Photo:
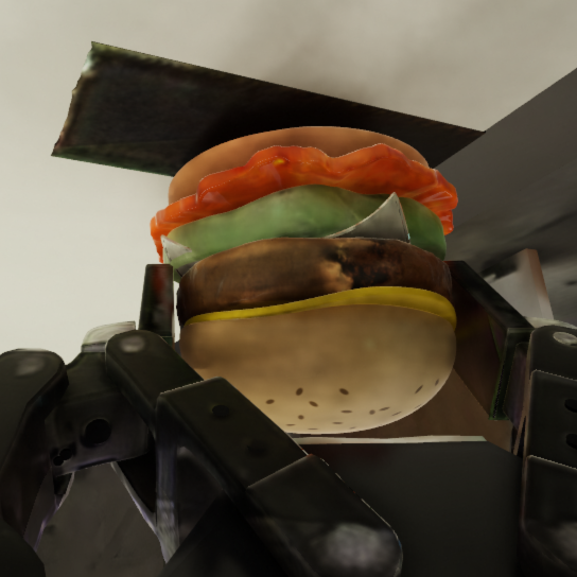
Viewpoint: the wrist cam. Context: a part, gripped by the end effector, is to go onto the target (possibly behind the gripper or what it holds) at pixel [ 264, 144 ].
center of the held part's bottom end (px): (291, 184)
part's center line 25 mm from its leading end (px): (300, 272)
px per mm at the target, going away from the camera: 1.9
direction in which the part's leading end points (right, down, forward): [-0.03, -0.92, 0.40]
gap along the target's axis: 14.3 mm
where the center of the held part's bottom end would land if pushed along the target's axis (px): (286, 141)
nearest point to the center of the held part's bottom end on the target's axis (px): (268, 187)
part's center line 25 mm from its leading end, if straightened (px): (301, 269)

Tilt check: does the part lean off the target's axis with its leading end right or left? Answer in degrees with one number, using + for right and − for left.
1

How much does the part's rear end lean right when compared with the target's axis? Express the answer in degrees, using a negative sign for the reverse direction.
-1

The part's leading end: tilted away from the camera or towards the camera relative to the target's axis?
towards

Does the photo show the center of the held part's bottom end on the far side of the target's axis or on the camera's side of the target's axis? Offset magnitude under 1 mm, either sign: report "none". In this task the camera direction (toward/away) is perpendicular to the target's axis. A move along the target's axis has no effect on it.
none
